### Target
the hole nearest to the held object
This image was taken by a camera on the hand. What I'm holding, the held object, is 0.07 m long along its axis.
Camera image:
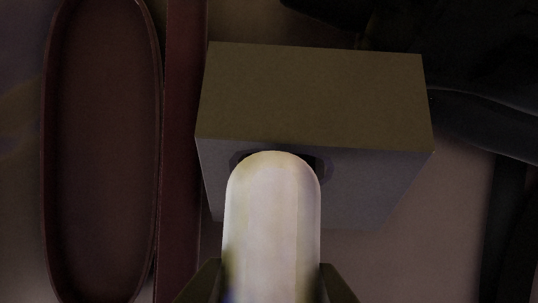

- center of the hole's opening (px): (281,170)
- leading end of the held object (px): (275,153)
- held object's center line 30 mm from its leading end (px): (269,276)
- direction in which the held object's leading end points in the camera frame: [0.05, -0.96, 0.29]
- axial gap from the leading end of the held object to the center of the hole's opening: 3.1 mm
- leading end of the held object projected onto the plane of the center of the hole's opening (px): (275,143)

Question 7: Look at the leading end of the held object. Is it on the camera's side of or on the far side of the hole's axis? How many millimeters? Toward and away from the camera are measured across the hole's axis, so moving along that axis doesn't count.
camera's side, 14.7 mm

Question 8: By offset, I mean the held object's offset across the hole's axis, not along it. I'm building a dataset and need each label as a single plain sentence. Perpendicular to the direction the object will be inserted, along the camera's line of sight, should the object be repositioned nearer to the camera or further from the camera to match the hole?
It should be repositioned further from the camera.

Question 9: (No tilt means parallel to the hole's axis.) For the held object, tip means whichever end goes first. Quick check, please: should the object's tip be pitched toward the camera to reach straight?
No

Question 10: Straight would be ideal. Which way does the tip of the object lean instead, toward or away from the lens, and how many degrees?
Toward the lens, 13°
